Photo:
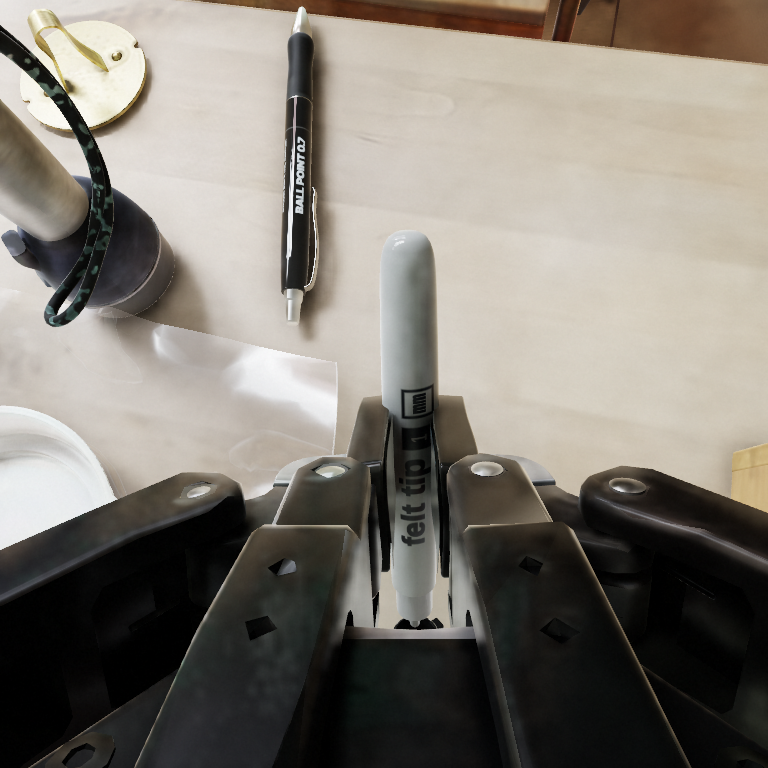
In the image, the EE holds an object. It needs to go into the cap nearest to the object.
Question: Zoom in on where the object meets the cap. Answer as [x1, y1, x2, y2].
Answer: [340, 520, 490, 670]
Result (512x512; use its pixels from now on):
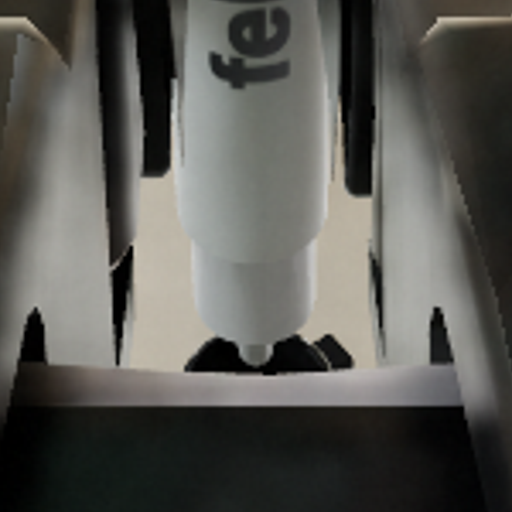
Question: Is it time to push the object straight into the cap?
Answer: Yes. It's lined up and straight, so slide it straight in.
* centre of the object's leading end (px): x=255, y=358
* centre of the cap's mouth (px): x=258, y=386
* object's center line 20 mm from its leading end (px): x=252, y=173
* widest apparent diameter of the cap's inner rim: 139 px
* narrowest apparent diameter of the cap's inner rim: 119 px
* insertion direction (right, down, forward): [0.03, 0.87, 0.49]
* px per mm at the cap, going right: 12.8
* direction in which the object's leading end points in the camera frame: [0.04, 0.87, 0.49]
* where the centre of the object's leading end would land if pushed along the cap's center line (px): x=256, y=386
